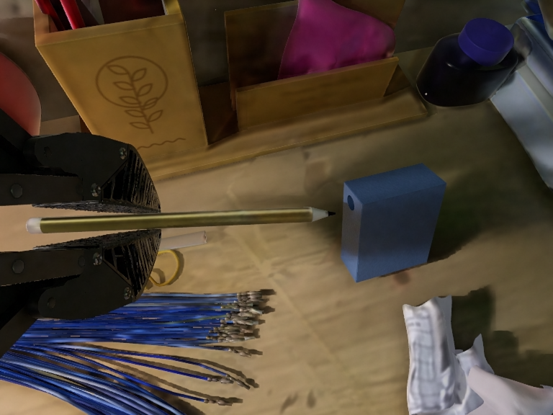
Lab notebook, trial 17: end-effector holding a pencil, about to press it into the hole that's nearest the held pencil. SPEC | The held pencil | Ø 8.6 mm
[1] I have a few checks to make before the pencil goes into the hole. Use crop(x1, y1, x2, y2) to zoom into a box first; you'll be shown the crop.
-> crop(290, 160, 390, 260)
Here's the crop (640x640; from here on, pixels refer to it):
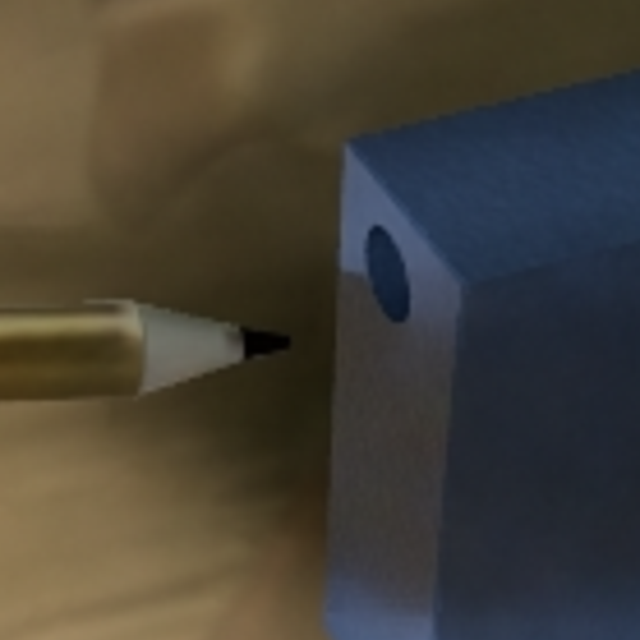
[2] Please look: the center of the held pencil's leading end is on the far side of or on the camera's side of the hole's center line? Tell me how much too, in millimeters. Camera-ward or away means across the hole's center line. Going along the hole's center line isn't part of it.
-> camera's side, 4.4 mm
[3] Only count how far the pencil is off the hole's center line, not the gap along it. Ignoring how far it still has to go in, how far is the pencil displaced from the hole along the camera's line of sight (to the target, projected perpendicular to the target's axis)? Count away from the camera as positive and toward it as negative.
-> -4.4 mm
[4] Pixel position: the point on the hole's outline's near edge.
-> (406, 269)
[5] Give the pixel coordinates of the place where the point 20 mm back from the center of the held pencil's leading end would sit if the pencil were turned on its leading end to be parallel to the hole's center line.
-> (81, 396)
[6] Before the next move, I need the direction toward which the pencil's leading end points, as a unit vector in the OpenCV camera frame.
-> [0.99, -0.04, 0.11]
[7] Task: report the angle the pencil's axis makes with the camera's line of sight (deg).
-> 74.4°
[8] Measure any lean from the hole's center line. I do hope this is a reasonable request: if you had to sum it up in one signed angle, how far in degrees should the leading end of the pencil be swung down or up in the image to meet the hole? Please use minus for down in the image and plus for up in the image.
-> +11.7°
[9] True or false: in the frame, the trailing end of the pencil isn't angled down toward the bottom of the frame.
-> True
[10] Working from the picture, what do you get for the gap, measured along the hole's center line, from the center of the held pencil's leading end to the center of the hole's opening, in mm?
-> 12.0 mm
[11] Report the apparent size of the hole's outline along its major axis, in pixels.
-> 102 px
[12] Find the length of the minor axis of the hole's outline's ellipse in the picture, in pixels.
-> 38 px
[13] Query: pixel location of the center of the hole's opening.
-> (387, 274)
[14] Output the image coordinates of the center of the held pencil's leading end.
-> (292, 342)
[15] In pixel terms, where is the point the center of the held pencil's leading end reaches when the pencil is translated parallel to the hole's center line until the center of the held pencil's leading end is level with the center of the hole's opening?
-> (415, 310)
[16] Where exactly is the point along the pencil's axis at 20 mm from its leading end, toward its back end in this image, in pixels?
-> (72, 350)
